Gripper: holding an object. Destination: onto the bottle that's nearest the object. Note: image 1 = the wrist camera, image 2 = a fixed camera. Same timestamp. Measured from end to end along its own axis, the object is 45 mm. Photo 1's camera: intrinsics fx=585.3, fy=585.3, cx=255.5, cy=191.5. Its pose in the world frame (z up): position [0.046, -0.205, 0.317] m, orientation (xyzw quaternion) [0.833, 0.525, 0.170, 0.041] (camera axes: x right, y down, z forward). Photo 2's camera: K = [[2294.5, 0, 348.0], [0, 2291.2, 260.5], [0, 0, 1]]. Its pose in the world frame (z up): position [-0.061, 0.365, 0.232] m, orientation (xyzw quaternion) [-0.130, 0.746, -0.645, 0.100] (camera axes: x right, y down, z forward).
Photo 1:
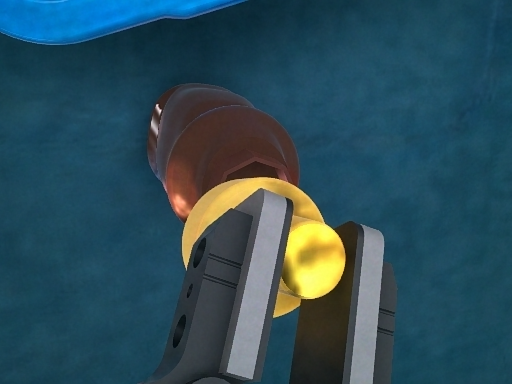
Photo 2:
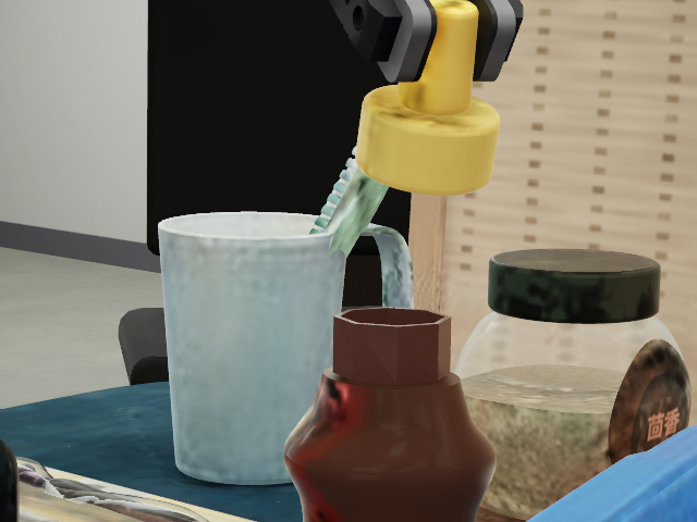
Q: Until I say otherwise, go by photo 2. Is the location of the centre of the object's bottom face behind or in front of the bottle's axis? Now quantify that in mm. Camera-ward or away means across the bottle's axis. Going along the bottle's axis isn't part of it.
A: 11 mm behind

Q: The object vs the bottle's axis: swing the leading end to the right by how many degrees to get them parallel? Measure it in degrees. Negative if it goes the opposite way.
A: 7

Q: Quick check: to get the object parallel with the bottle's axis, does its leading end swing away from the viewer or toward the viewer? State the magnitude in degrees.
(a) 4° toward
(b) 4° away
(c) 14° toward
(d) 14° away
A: c

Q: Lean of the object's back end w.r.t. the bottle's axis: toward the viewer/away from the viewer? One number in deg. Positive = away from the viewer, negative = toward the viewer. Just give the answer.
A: -14

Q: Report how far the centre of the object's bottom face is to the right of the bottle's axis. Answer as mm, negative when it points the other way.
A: 7

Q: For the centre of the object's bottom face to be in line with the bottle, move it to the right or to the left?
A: Left
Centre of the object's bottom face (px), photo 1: (243, 243)
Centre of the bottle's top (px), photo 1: (256, 200)
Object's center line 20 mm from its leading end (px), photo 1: (269, 249)
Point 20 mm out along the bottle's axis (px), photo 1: (271, 217)
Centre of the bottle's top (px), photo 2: (392, 316)
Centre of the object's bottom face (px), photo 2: (422, 172)
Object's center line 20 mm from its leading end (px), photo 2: (433, 99)
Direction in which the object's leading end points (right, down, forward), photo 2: [-0.12, 0.92, 0.38]
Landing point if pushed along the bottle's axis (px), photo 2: (419, 309)
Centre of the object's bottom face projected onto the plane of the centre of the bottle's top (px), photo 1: (219, 207)

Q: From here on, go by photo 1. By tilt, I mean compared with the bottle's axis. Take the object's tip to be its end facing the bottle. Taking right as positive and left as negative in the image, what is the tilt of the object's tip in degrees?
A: -6°

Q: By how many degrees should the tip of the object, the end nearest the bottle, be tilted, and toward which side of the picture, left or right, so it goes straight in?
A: 6° to the right
